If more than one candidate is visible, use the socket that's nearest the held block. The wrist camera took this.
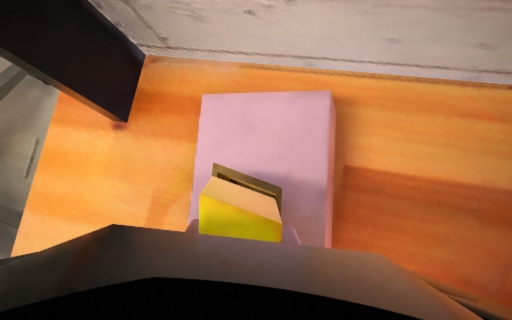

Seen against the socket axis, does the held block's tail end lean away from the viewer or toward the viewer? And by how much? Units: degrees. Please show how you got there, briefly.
Leading end at (242, 231)
10 mm back along its center line: (241, 238)
If it were straight, that would be at (234, 230)
The difference has a component of 7.4 px toward the viewer
At about 2.37 px/mm, that's 7.4 / 2.37 = 3.1 mm
Its tail end leans asin(3.1 / 10) = 18° that way, so its leading end points away from the viewer
So: toward, 18°
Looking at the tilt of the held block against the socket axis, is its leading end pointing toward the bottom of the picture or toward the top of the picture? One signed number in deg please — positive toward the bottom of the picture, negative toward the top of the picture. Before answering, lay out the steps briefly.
Leading end at (242, 231)
10 mm back along its center line: (241, 238)
If it were straight, that would be at (234, 230)
The difference has a component of 7.0 px toward the bottom of the picture
At about 2.54 px/mm, that's 7.0 / 2.54 = 2.8 mm
Its tail end leans asin(2.8 / 10) = 16° that way, so its leading end points toward the top of the picture
So: -16
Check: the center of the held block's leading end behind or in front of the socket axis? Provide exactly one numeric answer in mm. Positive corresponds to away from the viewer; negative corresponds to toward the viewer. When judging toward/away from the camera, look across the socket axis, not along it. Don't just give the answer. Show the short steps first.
Leading end at (242, 231), socket at (242, 226)
Gap along the axis ≈ 11.3 mm
Pushed straight in, it lands at (249, 232)
Its miss has a component of 8.4 px toward the viewer
Scale that way ≈ 2.11 px/mm
Offset = 8.4 / 2.11 = 4.0 mm
So: -4.0
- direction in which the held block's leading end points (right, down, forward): [-0.01, -0.11, 0.99]
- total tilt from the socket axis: 25°
